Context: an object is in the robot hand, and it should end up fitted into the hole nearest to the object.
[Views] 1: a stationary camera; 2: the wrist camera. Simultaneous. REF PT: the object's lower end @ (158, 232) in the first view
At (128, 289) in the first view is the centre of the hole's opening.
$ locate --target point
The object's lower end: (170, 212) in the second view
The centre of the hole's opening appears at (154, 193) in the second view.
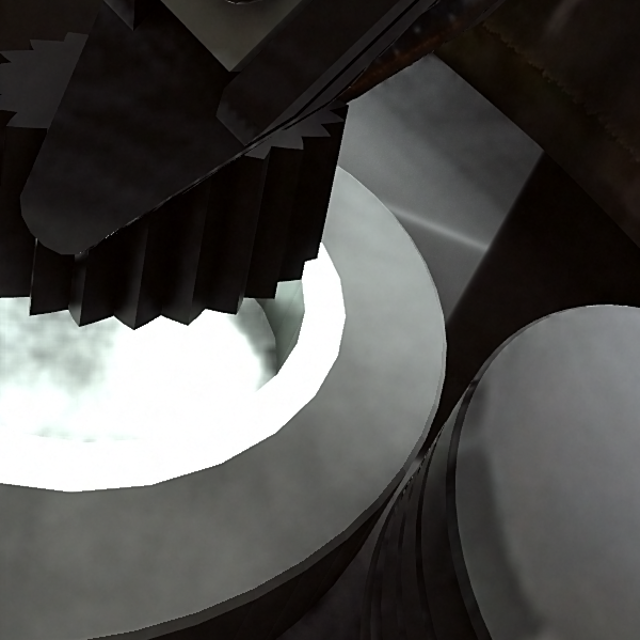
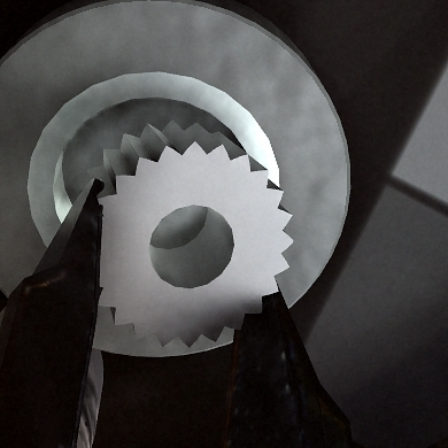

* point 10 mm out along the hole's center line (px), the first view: (149, 233)
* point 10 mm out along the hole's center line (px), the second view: (152, 214)
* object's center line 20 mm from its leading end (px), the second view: (191, 246)
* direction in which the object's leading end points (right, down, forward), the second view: [-0.24, -0.18, 0.95]
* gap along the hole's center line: 7 mm
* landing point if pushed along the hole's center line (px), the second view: (170, 198)
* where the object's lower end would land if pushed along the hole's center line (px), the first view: (144, 270)

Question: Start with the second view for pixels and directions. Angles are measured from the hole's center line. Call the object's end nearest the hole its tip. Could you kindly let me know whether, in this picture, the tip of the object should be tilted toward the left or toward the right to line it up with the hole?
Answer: The tip should be tilted toward the right.

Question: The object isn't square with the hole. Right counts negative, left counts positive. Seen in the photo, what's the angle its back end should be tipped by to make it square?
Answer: 11°

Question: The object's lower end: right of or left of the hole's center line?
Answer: right

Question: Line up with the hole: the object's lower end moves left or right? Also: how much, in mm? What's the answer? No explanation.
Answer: left, 4 mm

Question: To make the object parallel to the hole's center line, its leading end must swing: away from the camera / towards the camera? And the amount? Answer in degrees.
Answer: towards, 9°

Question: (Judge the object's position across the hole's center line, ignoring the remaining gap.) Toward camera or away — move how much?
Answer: 1 mm toward the camera.

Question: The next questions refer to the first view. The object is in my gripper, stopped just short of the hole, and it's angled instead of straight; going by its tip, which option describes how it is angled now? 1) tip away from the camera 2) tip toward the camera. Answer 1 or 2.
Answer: 2

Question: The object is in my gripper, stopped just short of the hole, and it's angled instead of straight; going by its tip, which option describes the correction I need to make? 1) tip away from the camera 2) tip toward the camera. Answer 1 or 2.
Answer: 1
